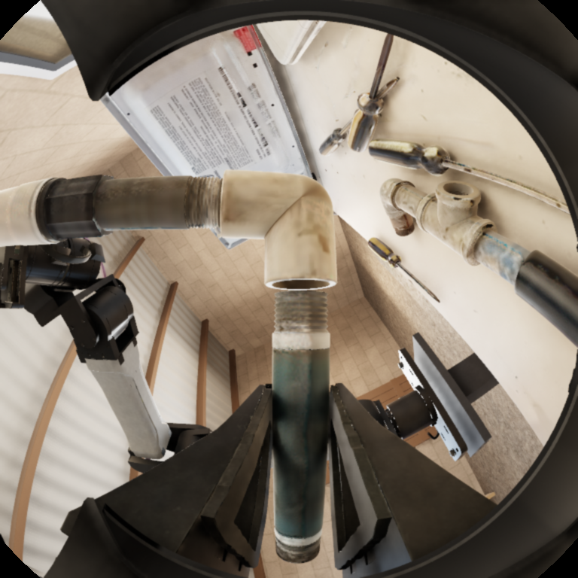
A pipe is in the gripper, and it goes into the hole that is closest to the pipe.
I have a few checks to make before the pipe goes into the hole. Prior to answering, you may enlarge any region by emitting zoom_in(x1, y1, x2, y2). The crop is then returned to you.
zoom_in(170, 240, 400, 470)
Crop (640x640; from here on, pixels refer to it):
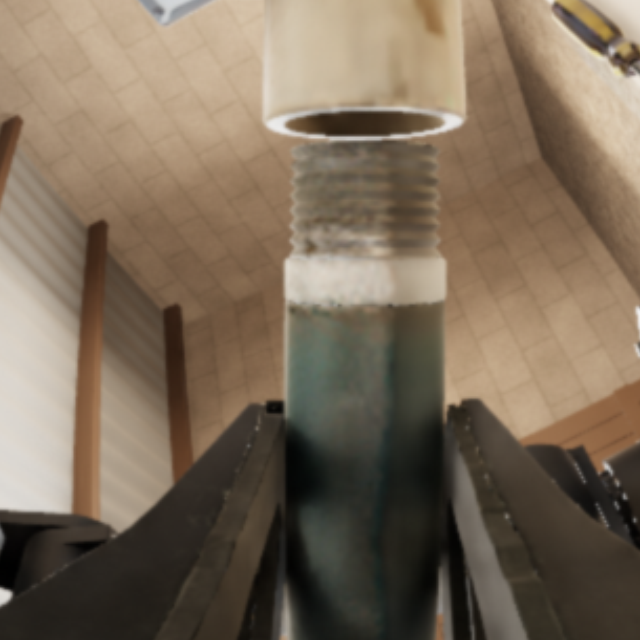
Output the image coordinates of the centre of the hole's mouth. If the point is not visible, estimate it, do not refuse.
[364, 125]
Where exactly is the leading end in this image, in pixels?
[365, 150]
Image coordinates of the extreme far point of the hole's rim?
[364, 136]
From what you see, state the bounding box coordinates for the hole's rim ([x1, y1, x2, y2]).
[286, 110, 441, 136]
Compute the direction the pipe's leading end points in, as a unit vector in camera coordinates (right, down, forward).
[0.00, -0.99, 0.15]
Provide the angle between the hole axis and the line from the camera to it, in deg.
81°
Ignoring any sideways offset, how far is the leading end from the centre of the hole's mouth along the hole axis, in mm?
3.4 mm
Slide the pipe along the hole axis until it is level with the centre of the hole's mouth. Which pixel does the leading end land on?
[364, 124]
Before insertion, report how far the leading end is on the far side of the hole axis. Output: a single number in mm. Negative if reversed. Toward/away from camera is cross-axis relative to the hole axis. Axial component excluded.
-0.2
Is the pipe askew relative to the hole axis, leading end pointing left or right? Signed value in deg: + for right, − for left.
1
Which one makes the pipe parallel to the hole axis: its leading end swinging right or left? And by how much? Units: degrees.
Left, 1°
